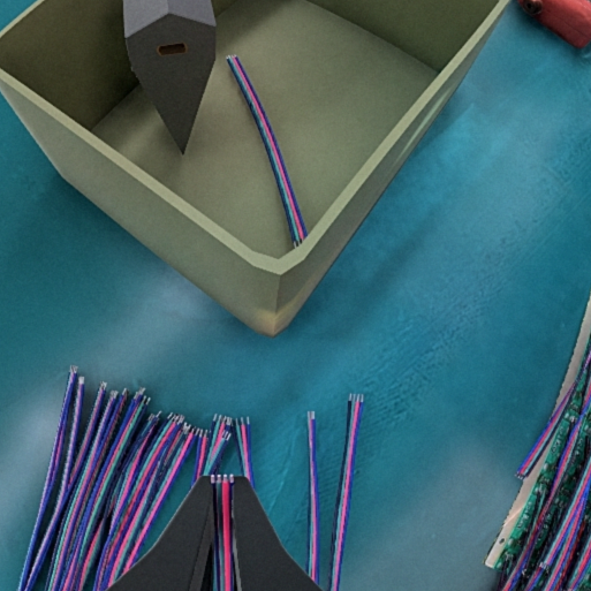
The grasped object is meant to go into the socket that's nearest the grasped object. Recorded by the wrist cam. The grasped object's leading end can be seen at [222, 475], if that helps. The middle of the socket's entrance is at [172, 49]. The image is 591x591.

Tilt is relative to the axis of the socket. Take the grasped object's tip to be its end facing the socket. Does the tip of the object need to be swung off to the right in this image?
No.
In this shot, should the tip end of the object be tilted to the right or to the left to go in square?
It should be tilted to the left.
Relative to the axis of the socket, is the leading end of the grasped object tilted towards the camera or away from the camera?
Towards
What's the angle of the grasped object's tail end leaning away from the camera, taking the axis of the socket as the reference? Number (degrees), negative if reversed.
44
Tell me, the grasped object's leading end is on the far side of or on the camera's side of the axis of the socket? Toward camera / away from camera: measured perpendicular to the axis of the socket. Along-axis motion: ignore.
Camera's side
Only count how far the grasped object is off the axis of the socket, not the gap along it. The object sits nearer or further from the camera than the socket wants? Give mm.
Nearer, 6 mm.
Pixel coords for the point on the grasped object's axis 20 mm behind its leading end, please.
[221, 529]
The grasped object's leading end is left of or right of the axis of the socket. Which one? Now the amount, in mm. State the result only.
3 mm left
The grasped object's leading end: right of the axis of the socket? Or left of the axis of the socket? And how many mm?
3 mm left
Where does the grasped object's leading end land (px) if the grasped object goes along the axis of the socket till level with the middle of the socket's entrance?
[159, 36]
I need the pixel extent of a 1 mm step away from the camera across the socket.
2.2
